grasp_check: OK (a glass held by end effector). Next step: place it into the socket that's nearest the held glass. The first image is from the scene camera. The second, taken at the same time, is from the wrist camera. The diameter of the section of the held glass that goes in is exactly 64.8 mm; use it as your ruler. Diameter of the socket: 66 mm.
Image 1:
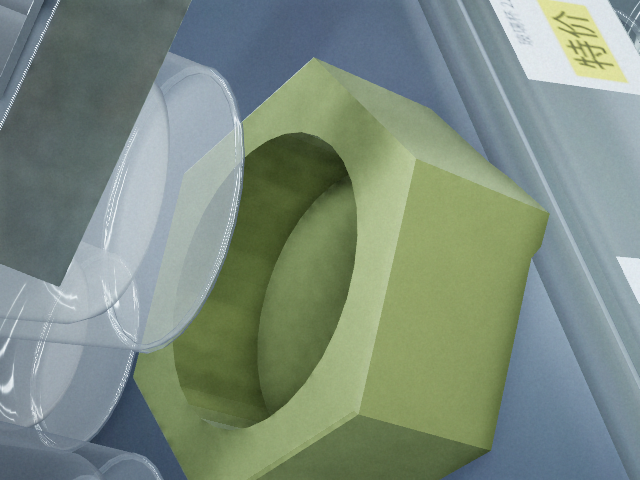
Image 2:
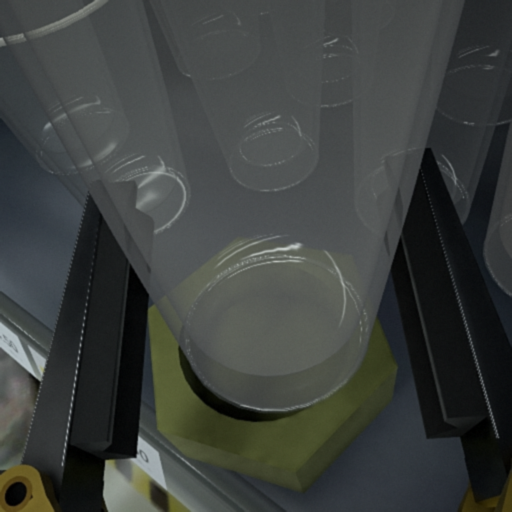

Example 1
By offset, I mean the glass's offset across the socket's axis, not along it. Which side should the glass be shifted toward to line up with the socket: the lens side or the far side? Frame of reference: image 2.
the far side
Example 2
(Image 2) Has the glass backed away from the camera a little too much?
No
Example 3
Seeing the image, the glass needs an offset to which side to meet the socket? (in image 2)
The left
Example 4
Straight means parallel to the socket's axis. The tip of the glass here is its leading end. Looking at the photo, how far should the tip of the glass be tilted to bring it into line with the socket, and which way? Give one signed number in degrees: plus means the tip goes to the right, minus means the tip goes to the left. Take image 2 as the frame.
5°
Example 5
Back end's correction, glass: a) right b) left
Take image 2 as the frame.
b
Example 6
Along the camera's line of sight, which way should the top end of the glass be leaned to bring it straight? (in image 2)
Toward the camera
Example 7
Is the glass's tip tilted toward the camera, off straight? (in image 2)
Yes.
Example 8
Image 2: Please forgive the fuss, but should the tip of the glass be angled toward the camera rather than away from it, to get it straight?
No
